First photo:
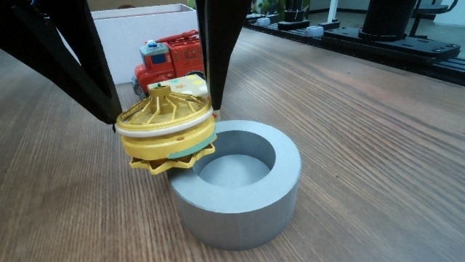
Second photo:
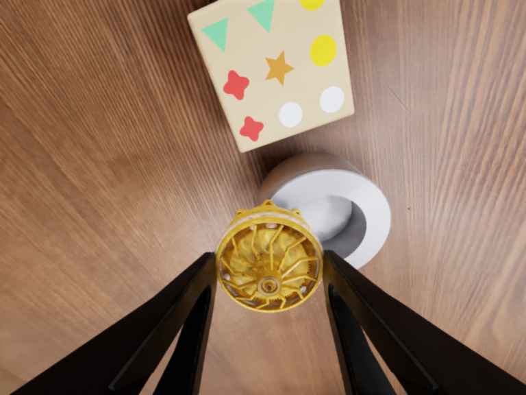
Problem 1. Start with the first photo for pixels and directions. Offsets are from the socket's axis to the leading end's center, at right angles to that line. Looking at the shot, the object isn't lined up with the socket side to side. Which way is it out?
Left

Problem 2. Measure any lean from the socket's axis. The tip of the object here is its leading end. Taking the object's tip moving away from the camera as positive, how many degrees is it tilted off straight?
-11°
